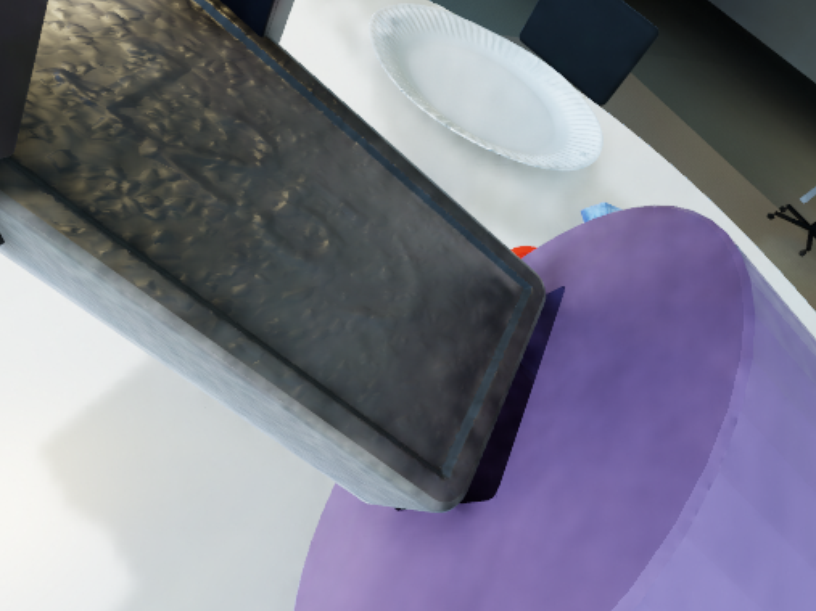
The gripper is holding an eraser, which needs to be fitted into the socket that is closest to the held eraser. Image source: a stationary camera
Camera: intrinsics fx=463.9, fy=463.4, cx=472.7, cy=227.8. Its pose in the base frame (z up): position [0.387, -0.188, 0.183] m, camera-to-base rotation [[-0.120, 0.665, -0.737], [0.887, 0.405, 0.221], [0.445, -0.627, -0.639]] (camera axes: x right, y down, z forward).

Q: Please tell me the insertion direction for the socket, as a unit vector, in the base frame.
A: [0.25, 0.94, -0.25]

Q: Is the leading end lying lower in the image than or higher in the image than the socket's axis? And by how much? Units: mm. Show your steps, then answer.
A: Leading end at (472, 394), socket at (486, 387)
Gap along the axis ≈ 2.4 mm
Pushed straight in, it lands at (480, 401)
Its miss has a component of 15.1 px down in the image
Scale that way ≈ 4.86 px/mm
Offset = 15.1 / 4.86 = 3.1 mm
So: Lower, 3.1 mm

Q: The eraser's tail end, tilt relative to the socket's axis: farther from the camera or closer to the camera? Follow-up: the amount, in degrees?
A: 0°

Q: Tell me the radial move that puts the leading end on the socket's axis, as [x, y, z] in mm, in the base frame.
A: [-3.5, 1.0, 0.3]

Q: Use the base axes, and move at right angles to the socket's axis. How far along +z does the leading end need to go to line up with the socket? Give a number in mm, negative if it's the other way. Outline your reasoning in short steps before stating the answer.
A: Move down in the image ≈ -3.1 mm, along [0.73, -0.35, -0.59]
Move farther from the camera ≈ 2.0 mm, along [-0.64, -0.04, -0.77]
z: -3.1 × -0.59 + 2.0 × -0.77 = 0.3 mm
So: 0.3

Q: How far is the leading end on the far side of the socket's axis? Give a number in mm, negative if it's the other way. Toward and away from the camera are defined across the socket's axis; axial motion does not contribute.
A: -2.0

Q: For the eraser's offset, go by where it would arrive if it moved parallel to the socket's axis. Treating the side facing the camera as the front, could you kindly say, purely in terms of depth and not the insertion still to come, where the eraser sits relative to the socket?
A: In front of it

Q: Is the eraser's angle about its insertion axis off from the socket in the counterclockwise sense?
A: No.

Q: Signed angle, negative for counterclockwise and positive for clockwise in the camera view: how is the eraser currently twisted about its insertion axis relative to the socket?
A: 8°
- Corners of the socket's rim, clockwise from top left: (482, 325), (566, 283), (494, 499), (390, 511)
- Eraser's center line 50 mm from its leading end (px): (275, 239)
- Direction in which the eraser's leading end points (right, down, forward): [0.74, 0.65, 0.19]
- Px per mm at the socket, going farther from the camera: 2.0
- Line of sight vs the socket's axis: 65°
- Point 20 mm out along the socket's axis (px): (420, 325)
